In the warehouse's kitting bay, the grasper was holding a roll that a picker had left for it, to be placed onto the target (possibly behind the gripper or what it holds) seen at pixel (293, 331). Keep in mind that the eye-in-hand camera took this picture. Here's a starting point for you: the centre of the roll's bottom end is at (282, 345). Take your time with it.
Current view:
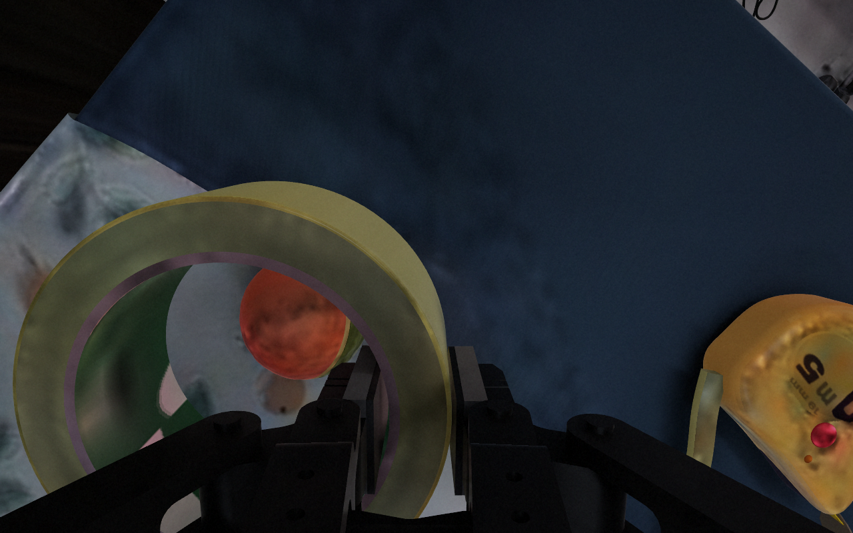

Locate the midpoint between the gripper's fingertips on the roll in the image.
(417, 390)
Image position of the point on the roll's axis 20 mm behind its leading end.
(265, 370)
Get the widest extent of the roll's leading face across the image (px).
330 px
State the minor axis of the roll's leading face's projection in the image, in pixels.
304 px
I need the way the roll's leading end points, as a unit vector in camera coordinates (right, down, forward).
[0.01, -0.22, 0.98]
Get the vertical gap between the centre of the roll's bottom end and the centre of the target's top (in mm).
17.7 mm
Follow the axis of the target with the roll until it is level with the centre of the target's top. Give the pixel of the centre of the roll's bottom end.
(293, 331)
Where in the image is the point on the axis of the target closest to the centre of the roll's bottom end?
(283, 345)
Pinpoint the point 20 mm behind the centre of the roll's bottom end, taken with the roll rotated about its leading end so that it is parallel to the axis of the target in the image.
(268, 364)
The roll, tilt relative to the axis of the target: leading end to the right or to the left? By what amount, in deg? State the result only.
right, 3.0°
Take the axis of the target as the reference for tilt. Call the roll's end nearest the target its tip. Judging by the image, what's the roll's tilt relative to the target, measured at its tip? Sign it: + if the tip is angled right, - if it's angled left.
3.0°
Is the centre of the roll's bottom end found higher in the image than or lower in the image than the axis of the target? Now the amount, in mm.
0.0 mm
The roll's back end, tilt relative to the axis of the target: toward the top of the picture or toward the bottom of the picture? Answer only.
down
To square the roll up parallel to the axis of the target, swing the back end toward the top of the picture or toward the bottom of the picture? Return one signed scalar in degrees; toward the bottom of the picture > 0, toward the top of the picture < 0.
-4.6
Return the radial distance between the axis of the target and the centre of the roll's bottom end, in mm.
0.0 mm
